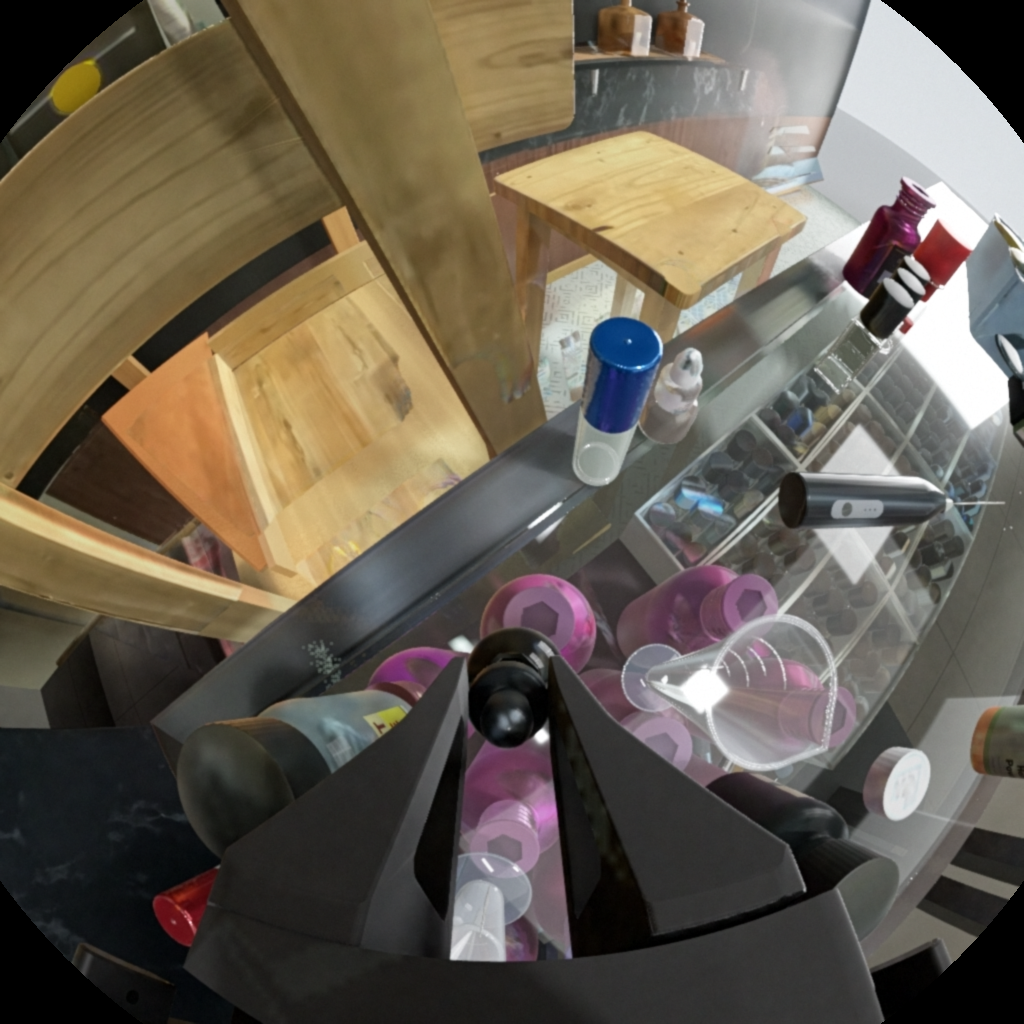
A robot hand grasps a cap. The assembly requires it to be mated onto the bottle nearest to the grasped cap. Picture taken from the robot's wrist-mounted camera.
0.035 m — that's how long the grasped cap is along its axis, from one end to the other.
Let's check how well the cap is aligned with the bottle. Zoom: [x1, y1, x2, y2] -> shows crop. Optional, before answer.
[440, 600, 580, 740]
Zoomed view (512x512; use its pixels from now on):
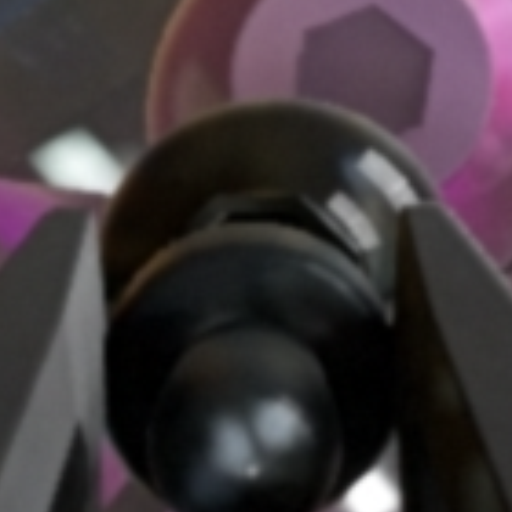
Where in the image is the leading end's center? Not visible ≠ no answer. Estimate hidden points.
(250, 356)
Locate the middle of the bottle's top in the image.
(256, 294)
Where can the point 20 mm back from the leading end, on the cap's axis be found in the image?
(246, 416)
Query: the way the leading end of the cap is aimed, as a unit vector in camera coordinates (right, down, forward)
[0.01, 0.22, 0.98]
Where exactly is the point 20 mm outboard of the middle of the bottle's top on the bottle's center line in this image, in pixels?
(237, 310)
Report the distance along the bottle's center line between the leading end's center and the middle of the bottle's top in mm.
Unclear when looking along the axis: about 0 to 12 mm. A side view would settle it.
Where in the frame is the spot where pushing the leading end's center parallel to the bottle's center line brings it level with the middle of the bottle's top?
(251, 355)
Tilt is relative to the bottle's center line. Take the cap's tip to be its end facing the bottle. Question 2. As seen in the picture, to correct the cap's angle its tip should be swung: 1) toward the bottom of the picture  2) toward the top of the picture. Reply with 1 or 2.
1
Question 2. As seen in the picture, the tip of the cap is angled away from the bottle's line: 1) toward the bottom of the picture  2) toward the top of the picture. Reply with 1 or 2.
2
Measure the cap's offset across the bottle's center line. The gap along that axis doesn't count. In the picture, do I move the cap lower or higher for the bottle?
Move it higher in the picture.
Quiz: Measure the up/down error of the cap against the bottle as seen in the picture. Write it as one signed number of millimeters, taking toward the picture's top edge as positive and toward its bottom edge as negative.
-5 mm
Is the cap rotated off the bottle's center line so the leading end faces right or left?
left
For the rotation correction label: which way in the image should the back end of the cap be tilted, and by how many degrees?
Left, 3°
